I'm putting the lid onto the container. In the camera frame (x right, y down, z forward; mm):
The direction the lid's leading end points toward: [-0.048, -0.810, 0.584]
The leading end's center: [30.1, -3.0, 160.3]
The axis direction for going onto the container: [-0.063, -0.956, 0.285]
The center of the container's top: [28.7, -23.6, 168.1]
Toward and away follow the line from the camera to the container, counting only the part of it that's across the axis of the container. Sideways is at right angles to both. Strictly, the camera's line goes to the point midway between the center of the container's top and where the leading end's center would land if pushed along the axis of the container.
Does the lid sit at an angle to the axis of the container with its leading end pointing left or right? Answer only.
Left

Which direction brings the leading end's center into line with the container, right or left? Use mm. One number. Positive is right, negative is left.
-0.3

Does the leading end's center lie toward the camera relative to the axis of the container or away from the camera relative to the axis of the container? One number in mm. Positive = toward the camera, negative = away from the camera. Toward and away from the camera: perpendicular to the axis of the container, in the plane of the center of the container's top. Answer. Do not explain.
1.5

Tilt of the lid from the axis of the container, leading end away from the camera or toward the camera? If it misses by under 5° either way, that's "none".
Away
